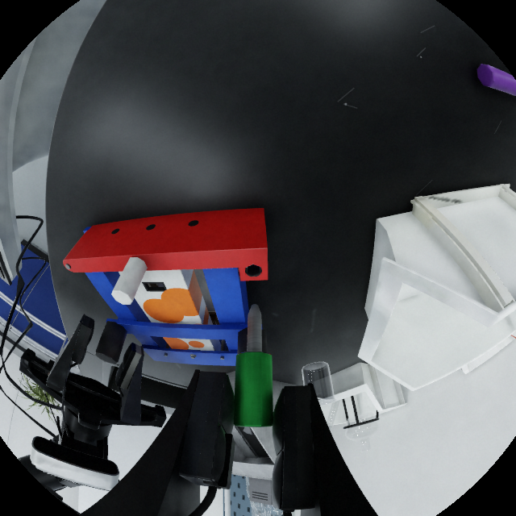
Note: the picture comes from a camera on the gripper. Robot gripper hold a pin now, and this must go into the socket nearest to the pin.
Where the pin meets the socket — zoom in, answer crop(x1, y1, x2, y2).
crop(160, 230, 320, 390)
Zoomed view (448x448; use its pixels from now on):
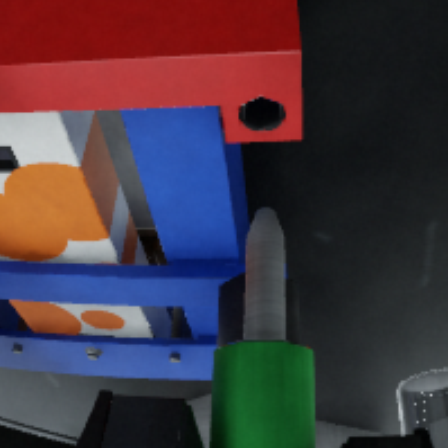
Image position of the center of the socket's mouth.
(262, 115)
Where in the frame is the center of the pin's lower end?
(265, 210)
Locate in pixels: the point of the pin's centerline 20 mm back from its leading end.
(264, 326)
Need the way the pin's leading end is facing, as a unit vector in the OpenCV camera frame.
[0.00, -0.74, 0.67]
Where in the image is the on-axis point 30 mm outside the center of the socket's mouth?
(263, 243)
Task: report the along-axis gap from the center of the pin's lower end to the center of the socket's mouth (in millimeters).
26.6
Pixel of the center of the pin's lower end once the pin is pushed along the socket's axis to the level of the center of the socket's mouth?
(264, 99)
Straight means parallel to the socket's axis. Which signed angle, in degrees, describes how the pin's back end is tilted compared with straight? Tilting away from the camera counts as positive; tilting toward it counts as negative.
+6°
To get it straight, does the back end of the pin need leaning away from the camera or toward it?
Toward the camera
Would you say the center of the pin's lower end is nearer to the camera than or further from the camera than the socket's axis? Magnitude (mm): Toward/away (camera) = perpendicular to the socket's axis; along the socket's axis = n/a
4.6 mm nearer
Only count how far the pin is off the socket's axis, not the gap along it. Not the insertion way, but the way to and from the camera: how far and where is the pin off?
4.6 mm too close to the camera
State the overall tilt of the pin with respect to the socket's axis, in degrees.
6
